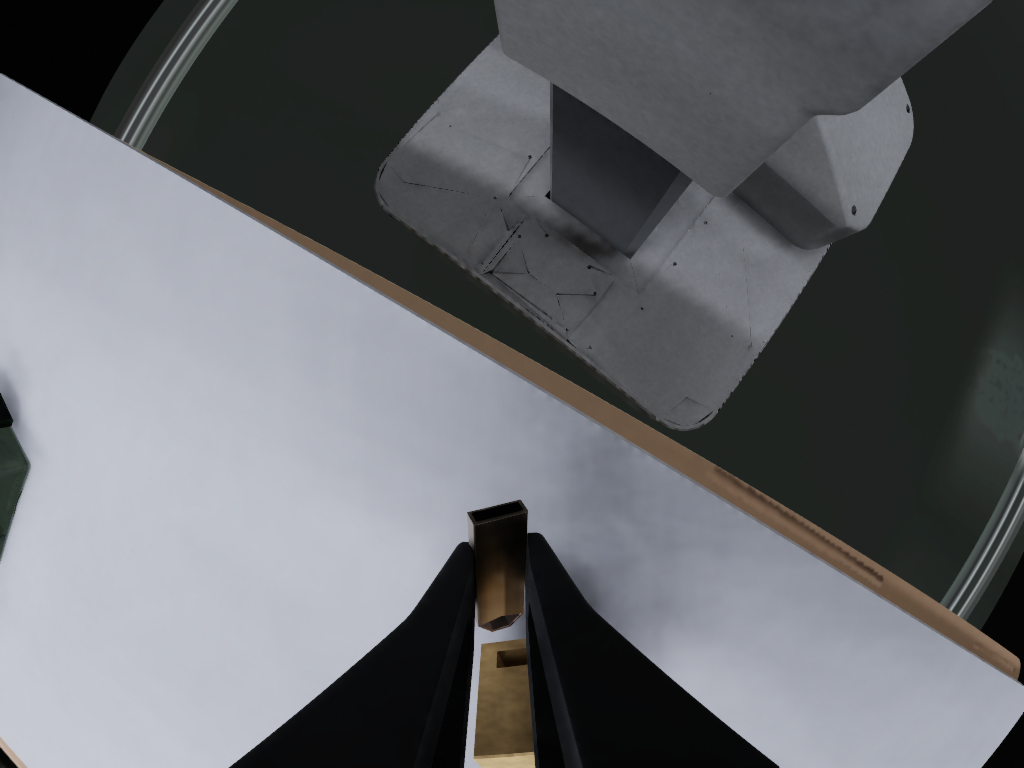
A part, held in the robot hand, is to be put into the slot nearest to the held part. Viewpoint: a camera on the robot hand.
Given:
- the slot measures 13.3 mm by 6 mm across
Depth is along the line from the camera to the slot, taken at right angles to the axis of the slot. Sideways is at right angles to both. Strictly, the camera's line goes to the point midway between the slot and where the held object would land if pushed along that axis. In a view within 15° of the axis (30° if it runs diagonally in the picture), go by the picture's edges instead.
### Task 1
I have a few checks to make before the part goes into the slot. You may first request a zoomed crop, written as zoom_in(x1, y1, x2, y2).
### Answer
zoom_in(380, 490, 610, 720)
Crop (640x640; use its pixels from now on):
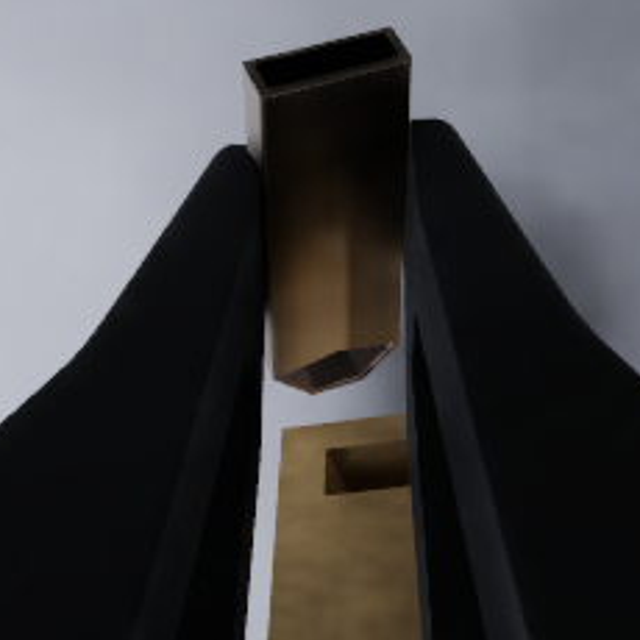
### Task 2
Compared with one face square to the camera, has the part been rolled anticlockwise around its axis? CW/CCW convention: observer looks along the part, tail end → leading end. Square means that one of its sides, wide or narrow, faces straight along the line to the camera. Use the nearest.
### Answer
yes
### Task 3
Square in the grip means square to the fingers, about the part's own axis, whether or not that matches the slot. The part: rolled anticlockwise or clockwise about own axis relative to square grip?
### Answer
anticlockwise
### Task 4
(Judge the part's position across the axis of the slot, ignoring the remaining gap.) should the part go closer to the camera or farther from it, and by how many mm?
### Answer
farther from the camera, 3.4 mm
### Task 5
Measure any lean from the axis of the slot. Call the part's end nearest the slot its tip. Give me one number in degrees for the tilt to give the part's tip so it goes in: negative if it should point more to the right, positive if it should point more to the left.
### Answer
-15°
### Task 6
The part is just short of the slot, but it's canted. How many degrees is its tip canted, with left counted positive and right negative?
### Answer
+15°
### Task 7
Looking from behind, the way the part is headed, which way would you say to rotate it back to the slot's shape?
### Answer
Clockwise.
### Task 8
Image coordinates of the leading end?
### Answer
[328, 370]
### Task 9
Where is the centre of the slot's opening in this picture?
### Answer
[387, 464]
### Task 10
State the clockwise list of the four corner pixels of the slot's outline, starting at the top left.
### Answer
[325, 449], [450, 432], [451, 479], [323, 496]
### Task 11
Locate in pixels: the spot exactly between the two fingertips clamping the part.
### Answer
[334, 187]
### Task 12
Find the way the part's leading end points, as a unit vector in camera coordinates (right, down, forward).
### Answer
[-0.01, 0.90, 0.44]
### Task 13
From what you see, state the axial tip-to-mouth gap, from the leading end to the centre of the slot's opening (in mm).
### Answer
22.1 mm
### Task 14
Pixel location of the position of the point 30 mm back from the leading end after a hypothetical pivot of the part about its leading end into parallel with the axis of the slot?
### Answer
[221, 143]
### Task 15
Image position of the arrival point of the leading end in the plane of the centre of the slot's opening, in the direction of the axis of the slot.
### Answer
[389, 492]
